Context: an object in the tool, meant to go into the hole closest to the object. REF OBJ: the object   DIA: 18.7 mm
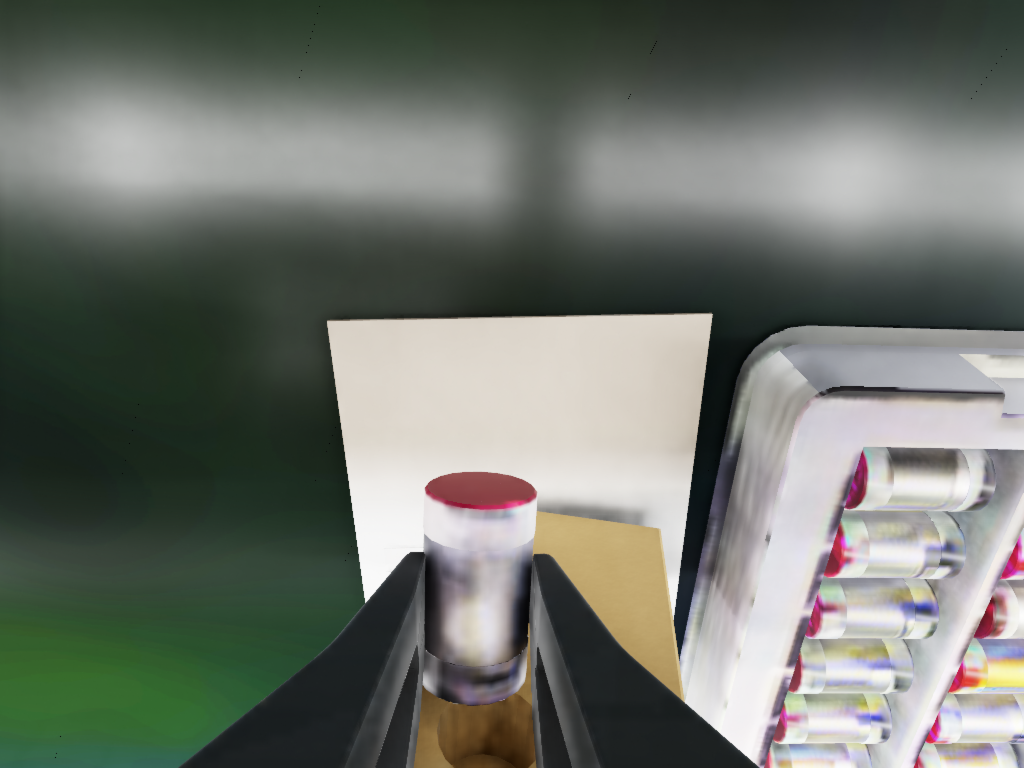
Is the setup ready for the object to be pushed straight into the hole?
Not yet. Swing the object's tail end 2° to the right and 16° nearer to the camera, pivoting on its leading end. Shift the object 0.41 cm to the right. Then slide it straight in.
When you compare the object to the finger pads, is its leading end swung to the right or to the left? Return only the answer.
Left
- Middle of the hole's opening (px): (490, 730)
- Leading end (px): (472, 673)
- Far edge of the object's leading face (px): (476, 643)
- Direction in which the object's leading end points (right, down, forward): [-0.05, 0.99, 0.16]
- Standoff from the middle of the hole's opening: 1.43 cm
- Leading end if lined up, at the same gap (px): (495, 675)
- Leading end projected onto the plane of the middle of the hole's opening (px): (467, 728)
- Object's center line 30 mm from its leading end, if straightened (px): (483, 535)
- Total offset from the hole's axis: 0.41 cm
